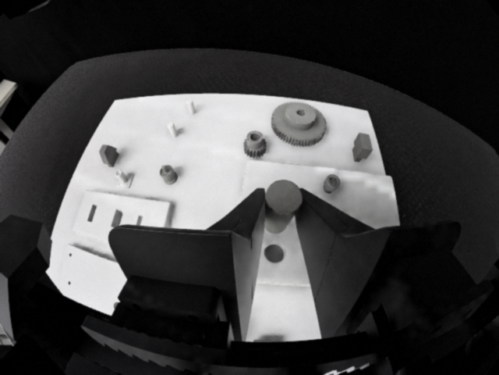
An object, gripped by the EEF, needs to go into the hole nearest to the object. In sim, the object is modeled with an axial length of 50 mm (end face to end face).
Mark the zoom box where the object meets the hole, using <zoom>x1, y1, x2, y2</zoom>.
<zoom>230, 150, 370, 290</zoom>
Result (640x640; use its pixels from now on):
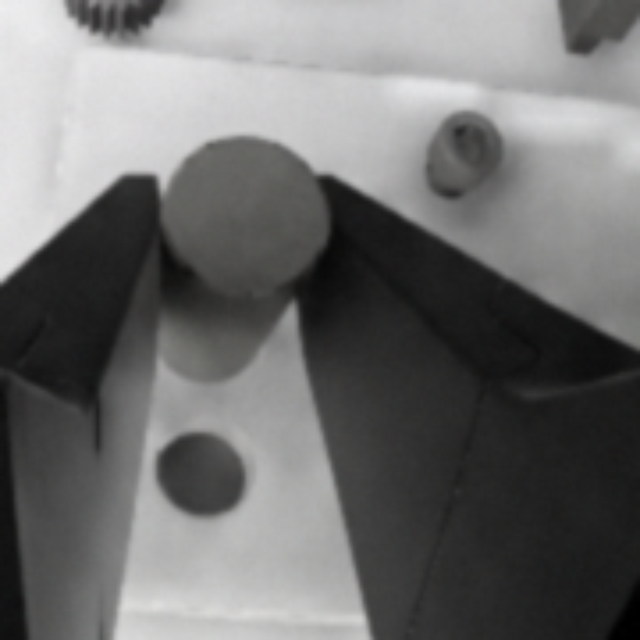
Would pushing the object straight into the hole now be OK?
No. Swing the object's upper end 4.6° toward the top of the picture, pivoting on its leading end. Move the object 2.1 mm to the right and 15.4 mm toward the bottom of the picture. Then guide it straight in.
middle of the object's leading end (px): (207, 328)
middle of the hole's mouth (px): (206, 466)
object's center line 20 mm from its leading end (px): (219, 293)
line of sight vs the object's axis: 13.2°
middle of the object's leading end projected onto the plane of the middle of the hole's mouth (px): (191, 377)
